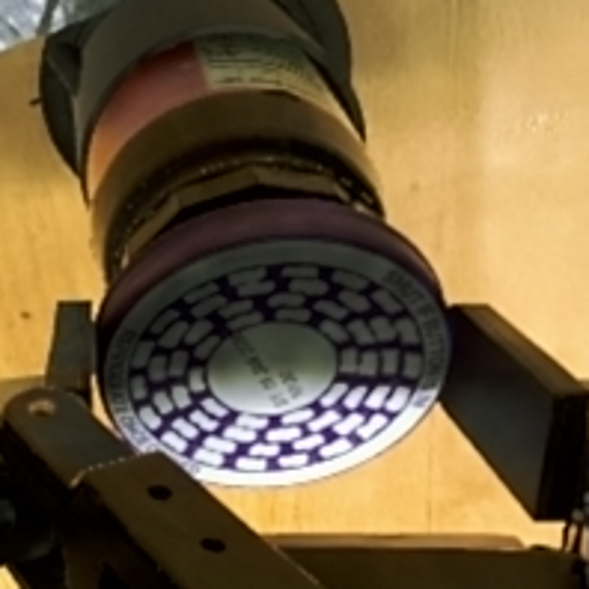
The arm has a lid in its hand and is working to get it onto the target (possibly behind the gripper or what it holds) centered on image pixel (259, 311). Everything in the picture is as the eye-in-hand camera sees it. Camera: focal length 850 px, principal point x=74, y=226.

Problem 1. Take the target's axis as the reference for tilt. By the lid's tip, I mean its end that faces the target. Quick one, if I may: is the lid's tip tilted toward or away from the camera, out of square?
Toward

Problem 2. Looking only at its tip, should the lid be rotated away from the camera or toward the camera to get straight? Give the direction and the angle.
Away from the camera, 5°

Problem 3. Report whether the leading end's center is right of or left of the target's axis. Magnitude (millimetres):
left, 1 mm

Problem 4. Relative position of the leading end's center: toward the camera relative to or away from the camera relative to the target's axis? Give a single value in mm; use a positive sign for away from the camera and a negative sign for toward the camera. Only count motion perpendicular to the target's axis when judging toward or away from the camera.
-3
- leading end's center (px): x=264, y=342
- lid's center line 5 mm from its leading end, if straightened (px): x=269, y=359
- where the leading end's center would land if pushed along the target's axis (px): x=252, y=299
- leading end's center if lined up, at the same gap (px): x=272, y=354
